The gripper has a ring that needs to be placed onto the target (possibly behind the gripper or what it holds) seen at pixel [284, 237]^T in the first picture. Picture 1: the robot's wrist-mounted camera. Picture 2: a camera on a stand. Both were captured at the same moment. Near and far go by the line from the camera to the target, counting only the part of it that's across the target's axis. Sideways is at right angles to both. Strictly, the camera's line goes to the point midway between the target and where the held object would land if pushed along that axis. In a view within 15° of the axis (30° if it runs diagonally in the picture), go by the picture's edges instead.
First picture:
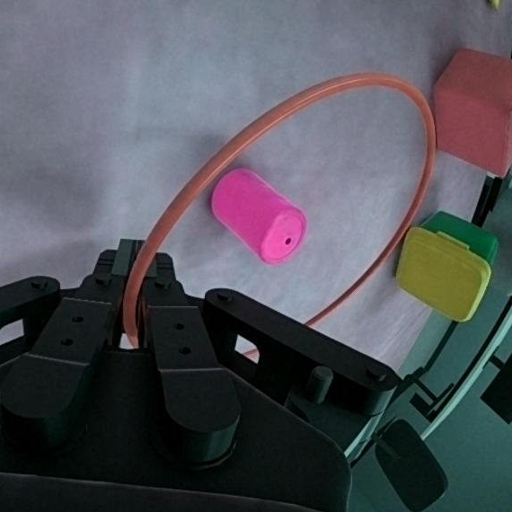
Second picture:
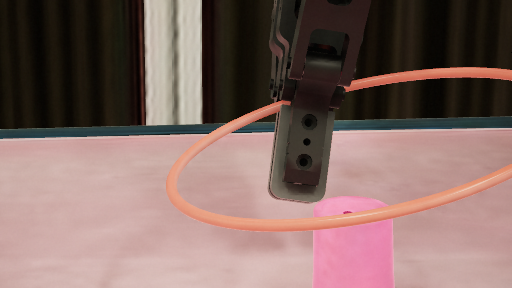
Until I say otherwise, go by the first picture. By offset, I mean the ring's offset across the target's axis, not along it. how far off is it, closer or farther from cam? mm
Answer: closer, 10.5 mm
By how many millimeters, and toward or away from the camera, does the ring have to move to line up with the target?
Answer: 10.5 mm away from the camera.
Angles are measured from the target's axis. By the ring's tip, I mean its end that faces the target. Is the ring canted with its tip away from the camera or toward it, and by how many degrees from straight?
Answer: Tip toward the camera, 7.4°
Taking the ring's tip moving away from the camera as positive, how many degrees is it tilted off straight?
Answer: -7.4°
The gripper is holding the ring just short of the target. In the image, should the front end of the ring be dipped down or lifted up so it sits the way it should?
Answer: down
